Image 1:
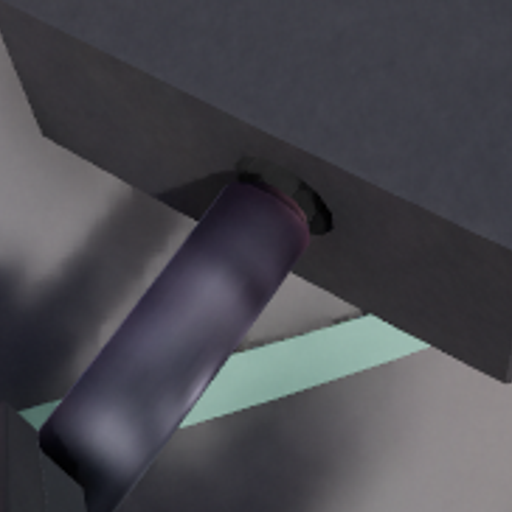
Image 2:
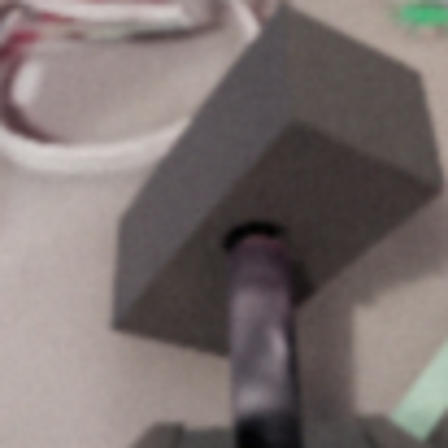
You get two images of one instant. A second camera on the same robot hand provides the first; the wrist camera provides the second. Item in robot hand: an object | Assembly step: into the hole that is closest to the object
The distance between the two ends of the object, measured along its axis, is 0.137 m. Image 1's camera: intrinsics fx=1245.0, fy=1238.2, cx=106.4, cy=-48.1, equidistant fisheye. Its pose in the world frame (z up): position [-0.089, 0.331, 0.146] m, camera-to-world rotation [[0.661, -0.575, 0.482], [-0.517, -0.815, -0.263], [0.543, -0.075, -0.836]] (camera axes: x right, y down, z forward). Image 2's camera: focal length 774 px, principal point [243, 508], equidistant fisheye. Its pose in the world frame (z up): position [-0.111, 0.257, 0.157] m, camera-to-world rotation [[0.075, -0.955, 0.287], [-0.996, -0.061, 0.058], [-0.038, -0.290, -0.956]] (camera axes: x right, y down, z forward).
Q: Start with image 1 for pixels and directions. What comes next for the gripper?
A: It's lined up and straight, so guide it straight in.
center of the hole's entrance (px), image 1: [283, 196]
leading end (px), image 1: [276, 204]
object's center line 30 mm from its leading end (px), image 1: [110, 422]
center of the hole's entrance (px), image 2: [258, 243]
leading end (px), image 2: [258, 249]
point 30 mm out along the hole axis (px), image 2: [263, 394]
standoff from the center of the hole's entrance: 0.12 cm
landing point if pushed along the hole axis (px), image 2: [258, 244]
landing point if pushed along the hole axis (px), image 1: [282, 196]
